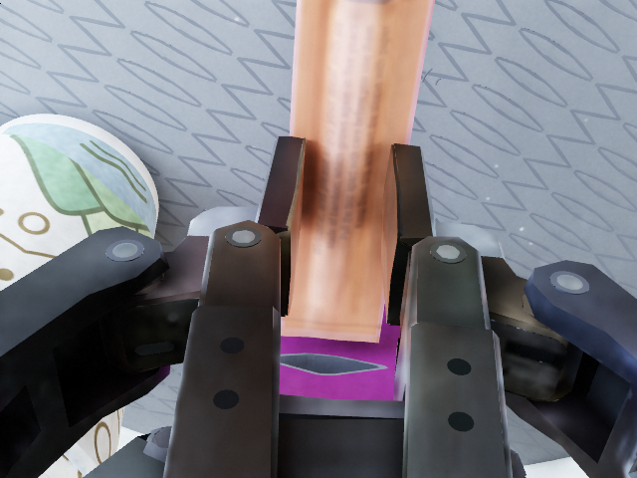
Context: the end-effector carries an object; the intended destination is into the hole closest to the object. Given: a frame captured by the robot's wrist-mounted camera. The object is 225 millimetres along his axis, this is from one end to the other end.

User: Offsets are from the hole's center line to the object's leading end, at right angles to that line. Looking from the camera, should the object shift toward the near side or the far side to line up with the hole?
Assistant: Near side

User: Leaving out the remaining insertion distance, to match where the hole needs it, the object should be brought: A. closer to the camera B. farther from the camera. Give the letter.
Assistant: A

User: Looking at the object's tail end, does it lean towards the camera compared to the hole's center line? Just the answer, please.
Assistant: no
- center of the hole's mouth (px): [327, 364]
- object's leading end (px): [329, 338]
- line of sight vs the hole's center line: 42 degrees
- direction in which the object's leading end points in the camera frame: [-0.06, 0.80, 0.60]

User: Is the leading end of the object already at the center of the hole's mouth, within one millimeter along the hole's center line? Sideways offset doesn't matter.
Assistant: no
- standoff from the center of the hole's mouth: 8.4 mm
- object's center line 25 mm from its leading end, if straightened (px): [336, 267]
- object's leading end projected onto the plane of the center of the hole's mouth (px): [327, 360]
